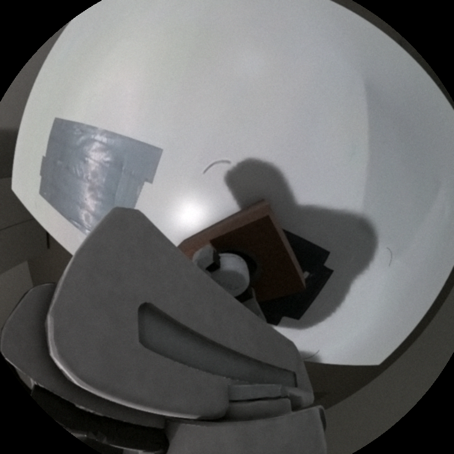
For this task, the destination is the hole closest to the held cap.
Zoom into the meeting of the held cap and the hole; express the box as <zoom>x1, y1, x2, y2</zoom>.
<zoom>170, 200, 280, 310</zoom>
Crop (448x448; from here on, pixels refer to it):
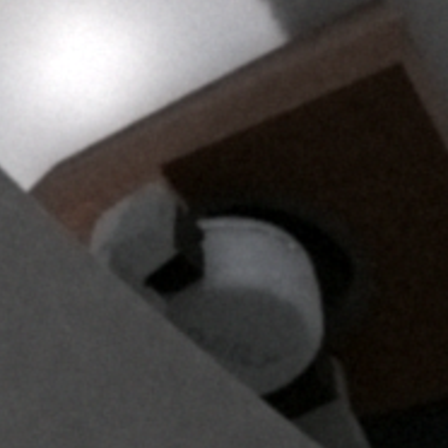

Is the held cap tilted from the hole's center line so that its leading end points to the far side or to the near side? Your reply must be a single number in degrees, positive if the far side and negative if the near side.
8

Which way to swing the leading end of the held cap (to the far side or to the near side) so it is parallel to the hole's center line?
Near side

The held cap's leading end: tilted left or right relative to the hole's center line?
Left

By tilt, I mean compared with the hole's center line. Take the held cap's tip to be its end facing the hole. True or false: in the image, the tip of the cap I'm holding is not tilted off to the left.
False

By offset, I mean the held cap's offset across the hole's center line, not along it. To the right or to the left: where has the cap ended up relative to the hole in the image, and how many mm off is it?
To the left, 7.6 mm

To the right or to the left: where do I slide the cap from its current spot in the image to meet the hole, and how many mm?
To the right, 7.6 mm

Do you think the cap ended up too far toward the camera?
Yes

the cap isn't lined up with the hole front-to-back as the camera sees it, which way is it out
forward, toward the camera
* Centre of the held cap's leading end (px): (225, 288)
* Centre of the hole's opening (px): (262, 279)
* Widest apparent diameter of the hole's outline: 184 px
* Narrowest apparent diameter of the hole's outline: 131 px
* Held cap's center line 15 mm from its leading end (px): (231, 334)
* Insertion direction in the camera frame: [0.22, -0.50, 0.84]
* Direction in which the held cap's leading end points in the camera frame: [-0.08, -0.45, 0.89]
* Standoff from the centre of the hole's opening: 13.5 mm
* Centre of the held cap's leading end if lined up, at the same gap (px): (251, 318)
